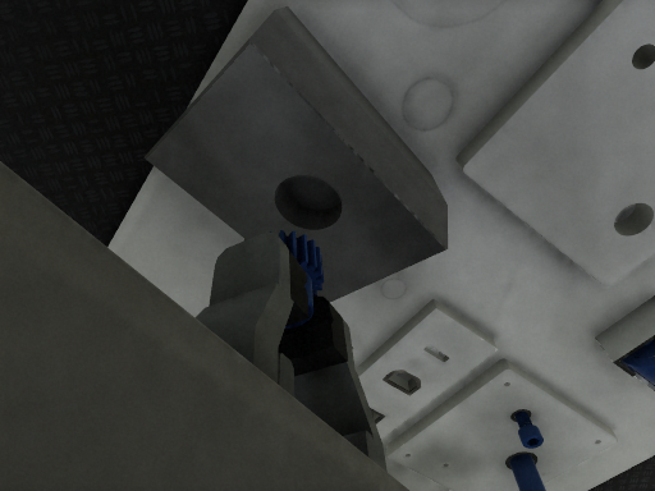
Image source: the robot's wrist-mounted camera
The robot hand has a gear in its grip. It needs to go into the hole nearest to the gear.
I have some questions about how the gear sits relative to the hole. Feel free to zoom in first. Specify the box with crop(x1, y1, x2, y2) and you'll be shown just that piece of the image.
crop(210, 120, 410, 320)
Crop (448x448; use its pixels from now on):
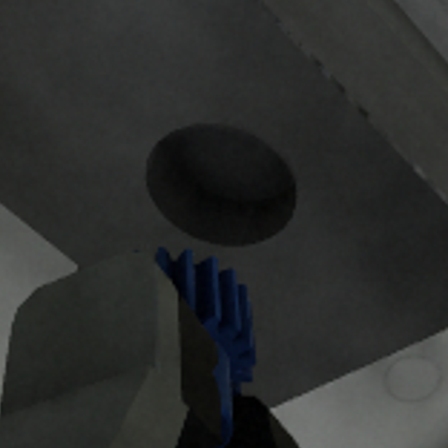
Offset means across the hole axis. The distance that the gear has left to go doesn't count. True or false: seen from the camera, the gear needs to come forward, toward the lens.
False
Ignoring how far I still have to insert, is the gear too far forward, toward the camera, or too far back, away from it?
It's too far forward.
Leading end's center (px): (166, 307)
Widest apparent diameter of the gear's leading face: 168 px
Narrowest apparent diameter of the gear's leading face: 113 px
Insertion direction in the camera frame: [0.19, -0.69, 0.70]
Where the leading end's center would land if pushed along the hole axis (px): (220, 158)
